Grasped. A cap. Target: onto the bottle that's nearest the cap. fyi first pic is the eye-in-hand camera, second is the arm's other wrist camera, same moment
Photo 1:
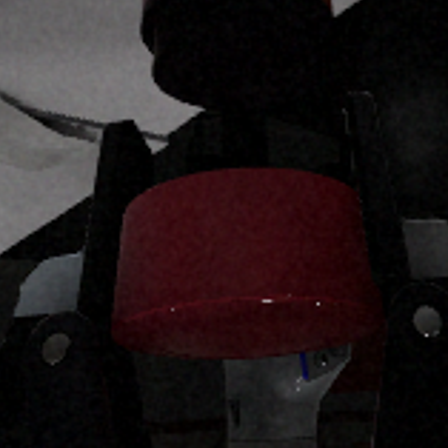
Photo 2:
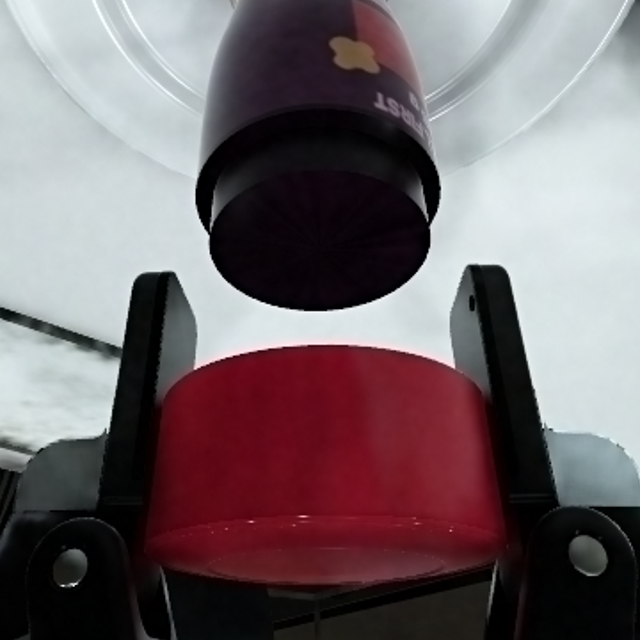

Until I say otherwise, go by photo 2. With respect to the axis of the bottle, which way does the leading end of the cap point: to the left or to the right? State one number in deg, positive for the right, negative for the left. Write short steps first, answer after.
Leading end at [322, 412]
20 mm back along its center line: [325, 550]
If it were straight, that would be at [327, 547]
The difference has a component of 2.7 px to the left
At about 7.16 px/mm, that's 2.7 / 7.16 = 0.4 mm
Its back end leans asin(0.4 / 20) = 1° that way, so its leading end points to the right
So: 1
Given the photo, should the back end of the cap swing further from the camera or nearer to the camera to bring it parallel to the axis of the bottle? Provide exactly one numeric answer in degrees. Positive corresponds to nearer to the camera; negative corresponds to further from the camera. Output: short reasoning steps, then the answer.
If it were straight, the cap would be seen about 65° from end-on
It's seen about 70° from end-on
Its back end leans 70 - 65 = 5° further from the camera, so its leading end points nearer to the camera
So: 5
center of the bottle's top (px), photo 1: [239, 75]
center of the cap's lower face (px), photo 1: [245, 217]
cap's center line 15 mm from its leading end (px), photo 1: [247, 297]
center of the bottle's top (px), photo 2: [319, 249]
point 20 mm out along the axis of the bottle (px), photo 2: [323, 340]
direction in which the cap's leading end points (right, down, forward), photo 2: [0.00, -0.83, 0.56]
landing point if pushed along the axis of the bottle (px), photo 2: [317, 250]
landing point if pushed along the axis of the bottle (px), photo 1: [241, 74]
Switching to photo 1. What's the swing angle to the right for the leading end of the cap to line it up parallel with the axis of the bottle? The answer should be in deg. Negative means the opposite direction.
0
